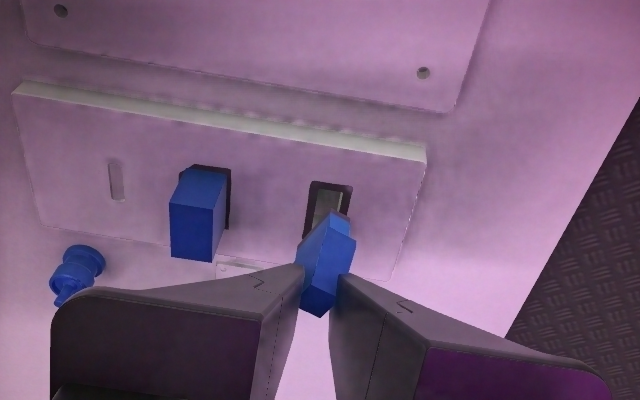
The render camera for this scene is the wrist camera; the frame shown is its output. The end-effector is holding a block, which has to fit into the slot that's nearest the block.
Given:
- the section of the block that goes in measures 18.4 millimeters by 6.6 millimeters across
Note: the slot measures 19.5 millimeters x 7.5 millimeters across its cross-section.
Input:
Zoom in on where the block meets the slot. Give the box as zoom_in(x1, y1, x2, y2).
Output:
zoom_in(240, 150, 430, 340)
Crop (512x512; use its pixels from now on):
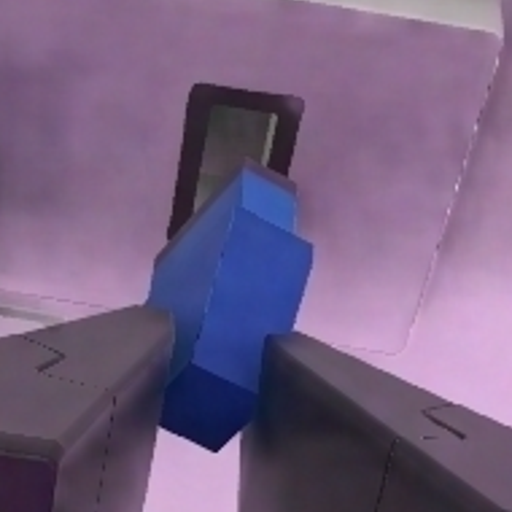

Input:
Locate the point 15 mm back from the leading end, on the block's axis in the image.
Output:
(213, 324)

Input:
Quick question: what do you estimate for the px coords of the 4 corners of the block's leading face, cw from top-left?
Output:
(245, 155), (297, 183), (204, 283), (154, 258)

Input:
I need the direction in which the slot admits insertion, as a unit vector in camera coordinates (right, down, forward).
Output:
[0.09, -0.62, 0.78]

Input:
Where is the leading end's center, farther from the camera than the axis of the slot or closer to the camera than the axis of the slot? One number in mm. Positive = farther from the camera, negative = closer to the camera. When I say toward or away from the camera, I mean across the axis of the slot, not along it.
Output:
-1.8

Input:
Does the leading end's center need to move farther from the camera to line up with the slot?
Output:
Yes

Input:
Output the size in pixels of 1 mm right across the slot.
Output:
8.9

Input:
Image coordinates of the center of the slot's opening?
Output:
(232, 175)

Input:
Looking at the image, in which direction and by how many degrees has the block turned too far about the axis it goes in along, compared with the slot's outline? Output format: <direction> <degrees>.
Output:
clockwise 24

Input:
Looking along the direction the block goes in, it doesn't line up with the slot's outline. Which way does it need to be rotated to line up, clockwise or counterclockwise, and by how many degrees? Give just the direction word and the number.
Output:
counterclockwise 24

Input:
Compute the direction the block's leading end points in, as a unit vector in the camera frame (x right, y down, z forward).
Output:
[0.08, -0.64, 0.77]

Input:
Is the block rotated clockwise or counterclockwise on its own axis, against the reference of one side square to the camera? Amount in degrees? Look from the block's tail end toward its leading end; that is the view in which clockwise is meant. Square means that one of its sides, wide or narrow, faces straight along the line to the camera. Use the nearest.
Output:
28° clockwise

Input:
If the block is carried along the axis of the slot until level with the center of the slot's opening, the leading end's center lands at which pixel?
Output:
(231, 163)

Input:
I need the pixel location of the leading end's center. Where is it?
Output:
(224, 221)

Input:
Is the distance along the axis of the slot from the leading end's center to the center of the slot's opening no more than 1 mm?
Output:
No

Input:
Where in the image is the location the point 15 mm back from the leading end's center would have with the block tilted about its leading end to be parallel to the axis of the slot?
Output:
(211, 322)

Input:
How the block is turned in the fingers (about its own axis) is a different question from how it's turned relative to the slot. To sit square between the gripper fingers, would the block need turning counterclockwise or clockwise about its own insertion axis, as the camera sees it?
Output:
Counterclockwise

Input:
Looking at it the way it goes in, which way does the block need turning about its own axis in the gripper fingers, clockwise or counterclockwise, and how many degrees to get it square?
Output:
23° counterclockwise

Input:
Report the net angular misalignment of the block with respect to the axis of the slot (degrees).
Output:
1
